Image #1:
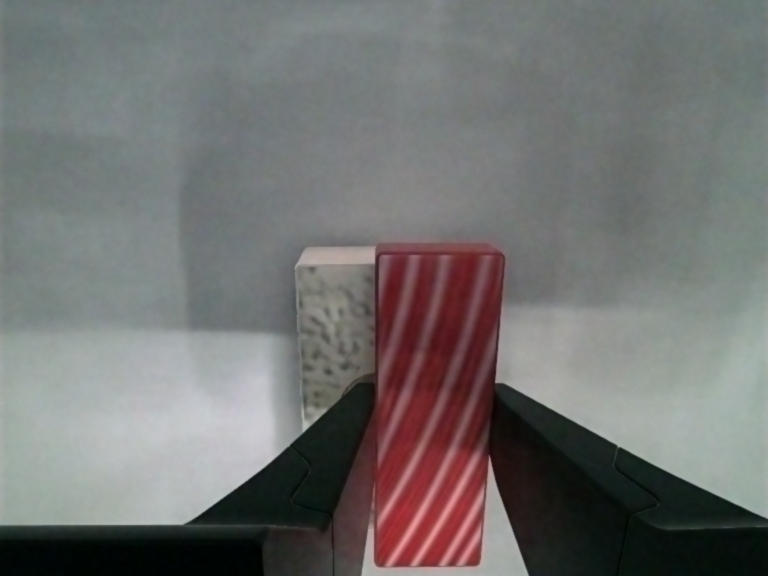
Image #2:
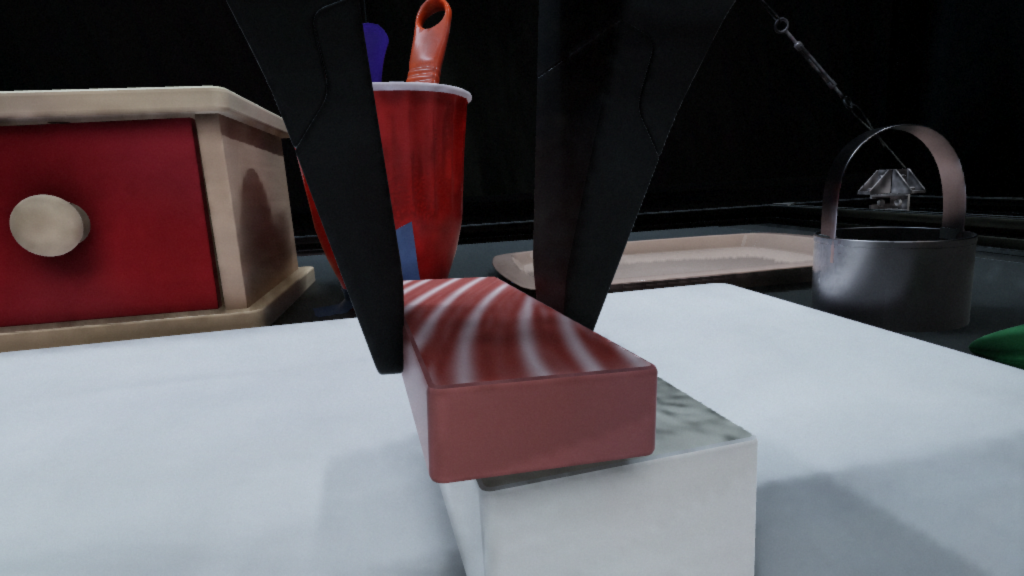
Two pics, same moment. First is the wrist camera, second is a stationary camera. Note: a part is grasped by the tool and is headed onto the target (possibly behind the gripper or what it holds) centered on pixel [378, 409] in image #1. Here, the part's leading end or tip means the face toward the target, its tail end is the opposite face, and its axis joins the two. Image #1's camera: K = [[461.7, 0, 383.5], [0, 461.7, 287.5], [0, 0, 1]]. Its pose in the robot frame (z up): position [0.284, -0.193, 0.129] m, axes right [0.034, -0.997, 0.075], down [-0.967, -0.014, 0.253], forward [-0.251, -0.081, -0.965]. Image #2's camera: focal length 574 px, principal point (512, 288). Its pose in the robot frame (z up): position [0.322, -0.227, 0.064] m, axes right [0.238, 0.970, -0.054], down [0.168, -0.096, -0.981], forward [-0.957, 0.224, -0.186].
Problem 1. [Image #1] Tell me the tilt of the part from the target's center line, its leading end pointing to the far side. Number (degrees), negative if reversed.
0

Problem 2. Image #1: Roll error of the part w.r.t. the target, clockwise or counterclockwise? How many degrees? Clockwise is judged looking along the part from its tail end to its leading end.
0°

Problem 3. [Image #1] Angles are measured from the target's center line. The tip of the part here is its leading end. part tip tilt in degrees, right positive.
3

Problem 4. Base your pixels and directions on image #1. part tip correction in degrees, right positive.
-3
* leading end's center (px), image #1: (427, 400)
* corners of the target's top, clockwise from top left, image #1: (293, 264), (461, 262), (449, 529), (306, 536)
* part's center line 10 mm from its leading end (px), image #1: (433, 423)
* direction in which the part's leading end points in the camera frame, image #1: [-0.02, -0.27, 0.96]
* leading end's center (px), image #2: (477, 373)
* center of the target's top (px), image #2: (538, 368)
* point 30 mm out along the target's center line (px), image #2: (530, 196)
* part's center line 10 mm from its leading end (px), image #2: (476, 314)
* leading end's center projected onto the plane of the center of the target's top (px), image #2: (478, 382)
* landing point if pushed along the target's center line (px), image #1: (426, 397)
